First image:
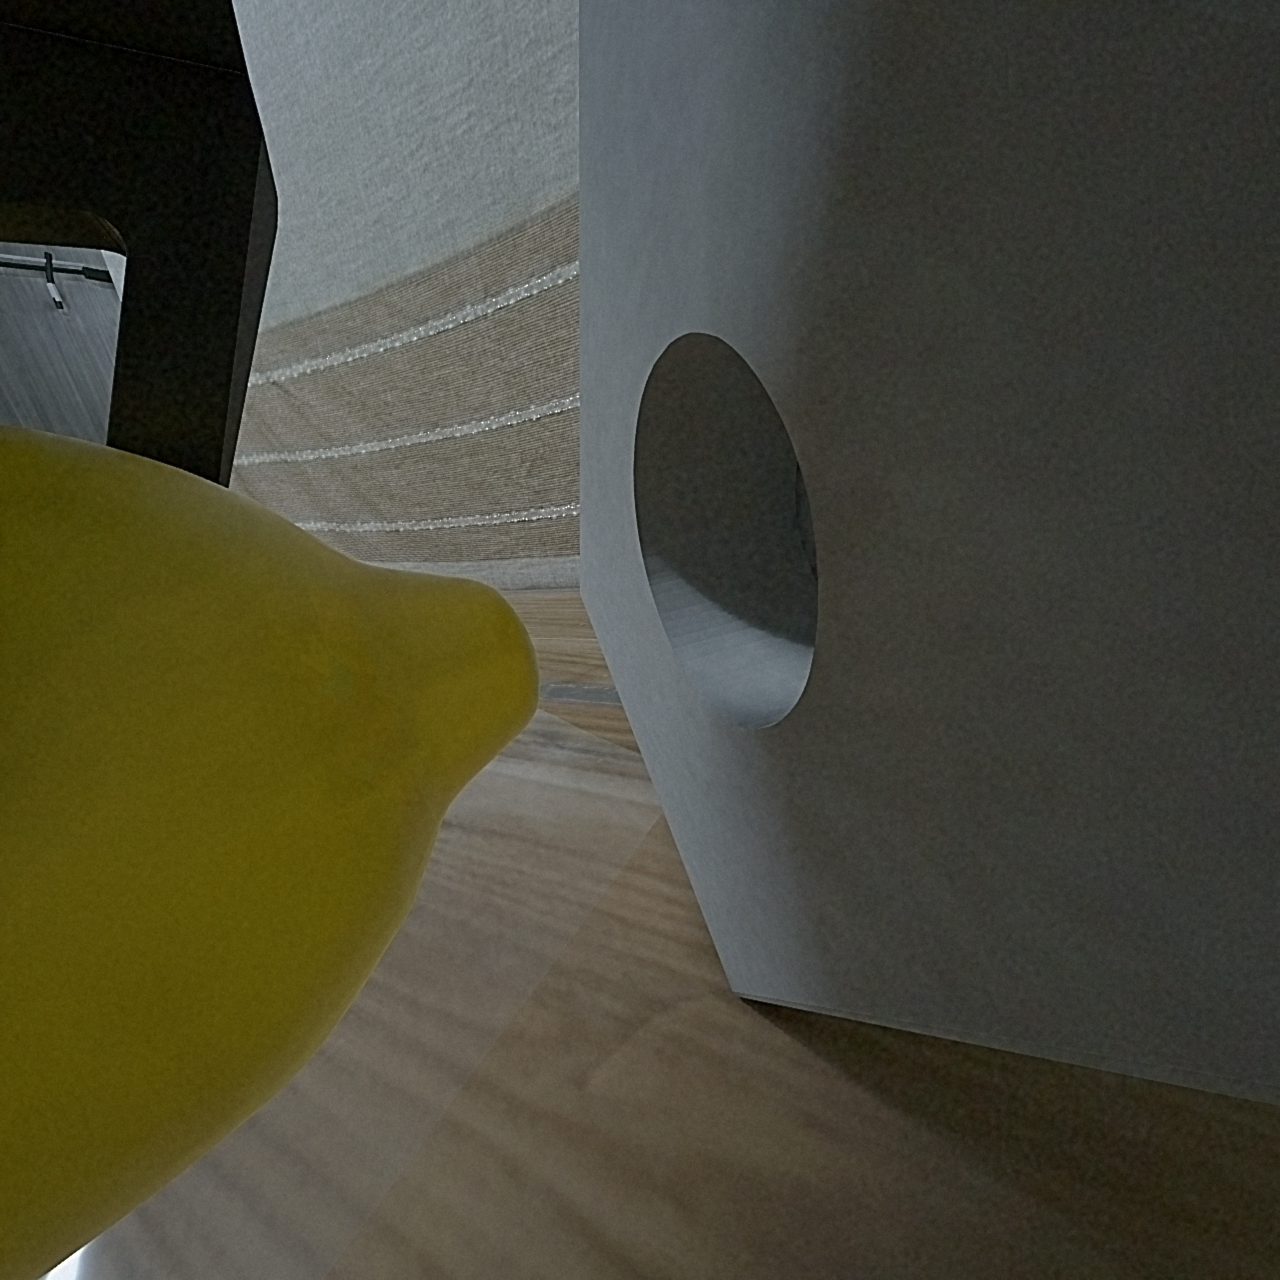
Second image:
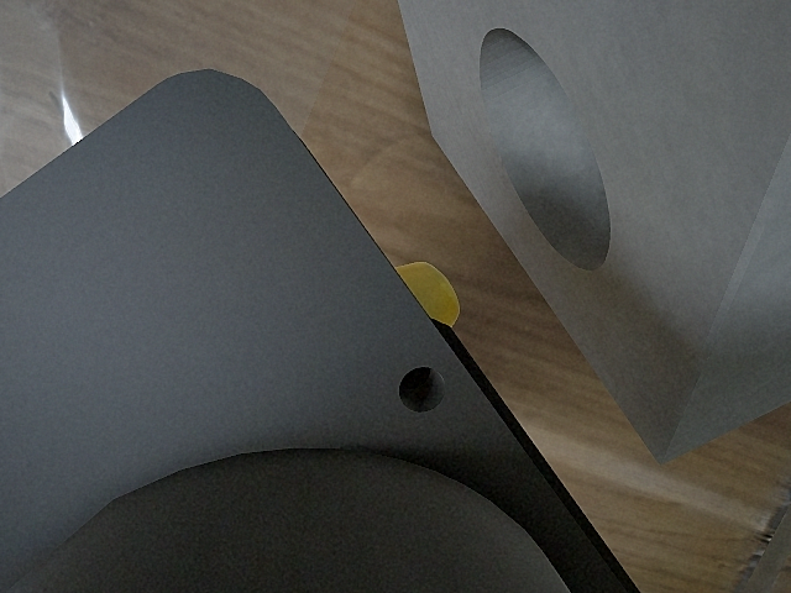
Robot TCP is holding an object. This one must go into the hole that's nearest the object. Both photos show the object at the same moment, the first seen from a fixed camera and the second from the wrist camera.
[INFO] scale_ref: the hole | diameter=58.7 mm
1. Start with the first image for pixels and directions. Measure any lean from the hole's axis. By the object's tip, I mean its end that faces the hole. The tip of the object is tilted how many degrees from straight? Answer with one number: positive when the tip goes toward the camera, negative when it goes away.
-9.7°
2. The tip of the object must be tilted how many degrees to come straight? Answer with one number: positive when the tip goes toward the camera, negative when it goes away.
+9.7°
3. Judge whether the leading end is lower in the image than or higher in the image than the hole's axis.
lower
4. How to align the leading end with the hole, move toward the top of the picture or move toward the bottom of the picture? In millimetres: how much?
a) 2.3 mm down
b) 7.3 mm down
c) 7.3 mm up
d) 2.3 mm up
c
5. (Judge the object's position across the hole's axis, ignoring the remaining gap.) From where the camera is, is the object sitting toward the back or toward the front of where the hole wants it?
front
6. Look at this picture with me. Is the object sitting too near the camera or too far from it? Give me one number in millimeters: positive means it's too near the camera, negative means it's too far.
+17.2 mm
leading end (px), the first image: [529, 646]
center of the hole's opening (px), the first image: [698, 549]
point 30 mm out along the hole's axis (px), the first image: [509, 590]
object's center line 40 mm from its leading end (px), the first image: [47, 810]
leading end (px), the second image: [448, 281]
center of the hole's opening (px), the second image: [537, 156]
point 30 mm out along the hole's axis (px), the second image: [420, 213]
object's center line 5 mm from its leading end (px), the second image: [432, 293]
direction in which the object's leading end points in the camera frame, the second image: [0.81, -0.58, -0.06]
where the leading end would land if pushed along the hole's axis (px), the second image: [560, 227]
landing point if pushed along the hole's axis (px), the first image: [764, 586]
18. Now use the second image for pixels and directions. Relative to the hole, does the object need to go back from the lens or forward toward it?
Forward toward the lens, 6.7 mm.
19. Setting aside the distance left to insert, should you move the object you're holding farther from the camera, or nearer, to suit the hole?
Nearer
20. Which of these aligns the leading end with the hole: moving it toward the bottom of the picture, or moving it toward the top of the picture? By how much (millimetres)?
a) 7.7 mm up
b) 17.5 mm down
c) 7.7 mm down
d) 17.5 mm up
d
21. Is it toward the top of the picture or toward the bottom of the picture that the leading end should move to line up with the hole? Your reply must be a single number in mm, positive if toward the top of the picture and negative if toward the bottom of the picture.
+17.5
